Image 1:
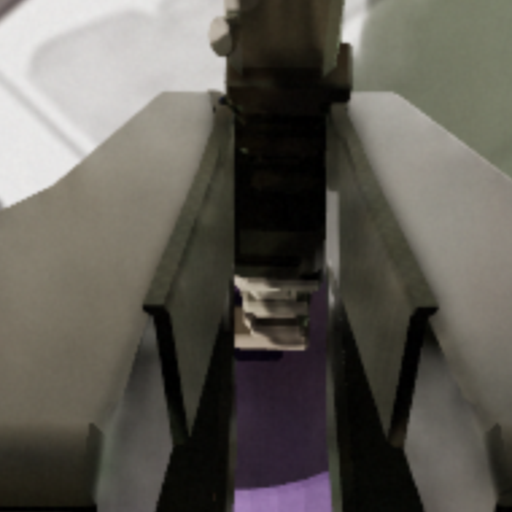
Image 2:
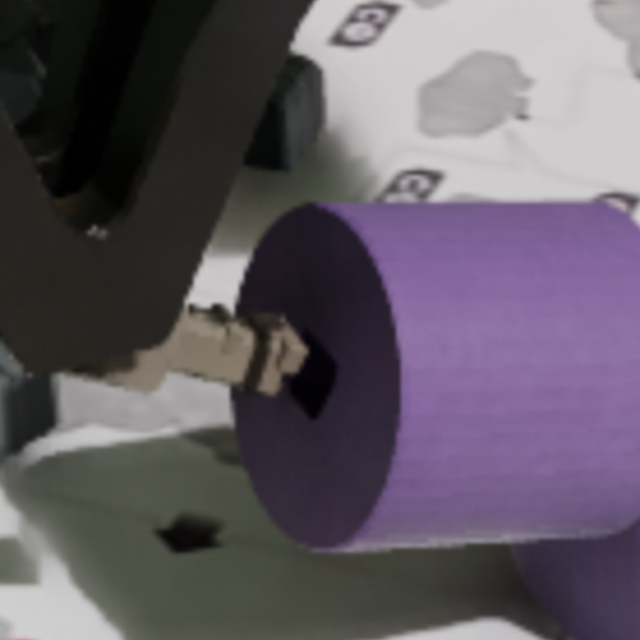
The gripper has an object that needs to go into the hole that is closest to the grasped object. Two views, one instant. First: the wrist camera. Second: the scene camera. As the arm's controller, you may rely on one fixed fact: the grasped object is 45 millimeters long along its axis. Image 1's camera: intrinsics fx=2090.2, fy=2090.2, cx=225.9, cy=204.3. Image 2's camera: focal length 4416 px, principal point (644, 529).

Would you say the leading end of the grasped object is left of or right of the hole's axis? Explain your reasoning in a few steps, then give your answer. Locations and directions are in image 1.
Leading end at (270, 313), hole at (242, 325)
Gap along the axis ≈ 2.1 mm
Pushed straight in, it lands at (272, 329)
Its miss has a component of 29.4 px right
Scale that way ≈ 12.18 px/mm
Offset = 29.4 / 12.18 = 2.4 mm
=> Right
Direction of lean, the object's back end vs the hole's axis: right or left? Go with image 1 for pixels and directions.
Right
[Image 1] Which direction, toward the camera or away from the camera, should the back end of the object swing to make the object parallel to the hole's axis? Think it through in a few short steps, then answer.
If it were straight, the object would be seen about 38° from end-on
It's seen about 25° from end-on
Its back end leans 38 - 25 = 13° toward the camera, so its leading end points away from the camera
=> Away
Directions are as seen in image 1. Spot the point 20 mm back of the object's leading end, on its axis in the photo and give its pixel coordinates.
(273, 199)
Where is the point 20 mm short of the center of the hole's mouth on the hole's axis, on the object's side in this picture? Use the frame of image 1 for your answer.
(225, 164)
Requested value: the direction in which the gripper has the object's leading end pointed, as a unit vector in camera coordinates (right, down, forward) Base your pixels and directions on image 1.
[0.01, 0.46, 0.89]
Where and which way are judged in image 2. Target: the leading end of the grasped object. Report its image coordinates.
(282, 361)
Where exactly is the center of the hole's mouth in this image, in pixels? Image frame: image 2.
(312, 378)
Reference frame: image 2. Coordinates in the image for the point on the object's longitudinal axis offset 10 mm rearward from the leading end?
(192, 340)
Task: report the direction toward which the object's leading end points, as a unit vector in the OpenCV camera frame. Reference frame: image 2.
[0.78, 0.18, 0.60]
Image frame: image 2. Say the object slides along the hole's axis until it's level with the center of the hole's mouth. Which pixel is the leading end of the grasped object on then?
(301, 361)
